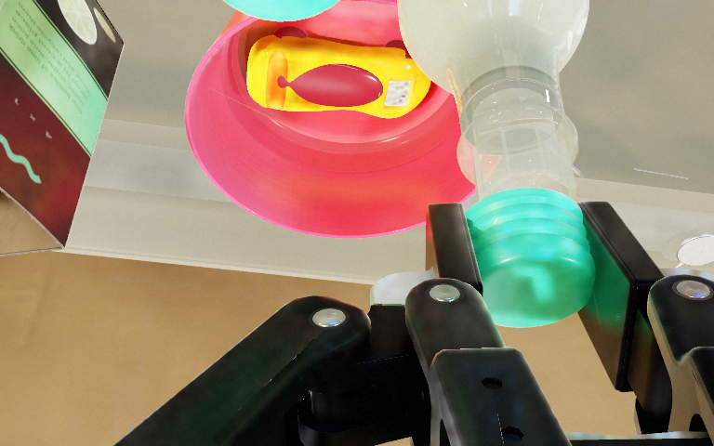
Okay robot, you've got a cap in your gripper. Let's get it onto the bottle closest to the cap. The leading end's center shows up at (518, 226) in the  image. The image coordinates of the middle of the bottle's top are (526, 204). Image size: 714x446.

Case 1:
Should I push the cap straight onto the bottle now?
Not yet. Swing the cap's back end 2° toward the viewer, pivoting on its leading end. Shift the cap 2.3 mm to the right and 3.8 mm toward the viewer. Then push it straight on.
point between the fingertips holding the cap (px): (516, 243)
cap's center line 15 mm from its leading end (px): (529, 287)
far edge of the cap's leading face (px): (525, 263)
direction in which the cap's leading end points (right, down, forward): [-0.01, -0.78, 0.63]
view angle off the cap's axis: 52°
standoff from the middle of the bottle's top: 2.3 mm
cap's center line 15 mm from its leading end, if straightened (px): (528, 285)
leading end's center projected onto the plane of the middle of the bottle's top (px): (517, 218)
